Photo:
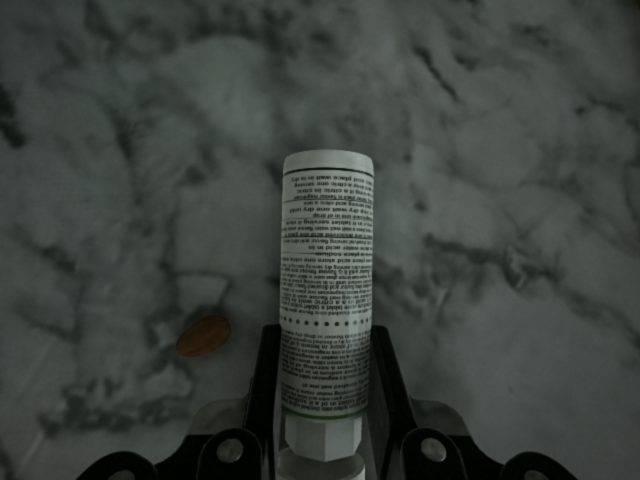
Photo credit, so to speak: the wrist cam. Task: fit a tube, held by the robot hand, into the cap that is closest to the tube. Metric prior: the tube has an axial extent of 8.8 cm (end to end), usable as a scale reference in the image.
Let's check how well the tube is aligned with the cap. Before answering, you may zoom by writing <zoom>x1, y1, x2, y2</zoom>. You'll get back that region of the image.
<zoom>170, 120, 530, 480</zoom>
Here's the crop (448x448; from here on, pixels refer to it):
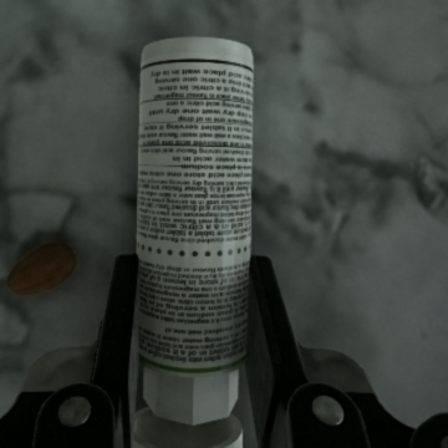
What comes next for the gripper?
Tilt the tube's rear end 7° away from the viewer, pivoting on its leading end. Shift the tube 1.5 mm to the left. Then push it straight in.
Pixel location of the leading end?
(190, 398)
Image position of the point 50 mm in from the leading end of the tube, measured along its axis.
(194, 198)
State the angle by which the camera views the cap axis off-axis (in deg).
67°
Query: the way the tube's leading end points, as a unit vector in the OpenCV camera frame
[-0.02, 1.00, -0.03]
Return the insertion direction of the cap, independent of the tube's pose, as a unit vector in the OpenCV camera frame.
[-0.02, 0.99, -0.16]
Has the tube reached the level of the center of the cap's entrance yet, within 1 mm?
No
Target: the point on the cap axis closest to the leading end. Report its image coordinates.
(184, 398)
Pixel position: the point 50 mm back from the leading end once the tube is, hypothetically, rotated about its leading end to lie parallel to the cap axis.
(193, 198)
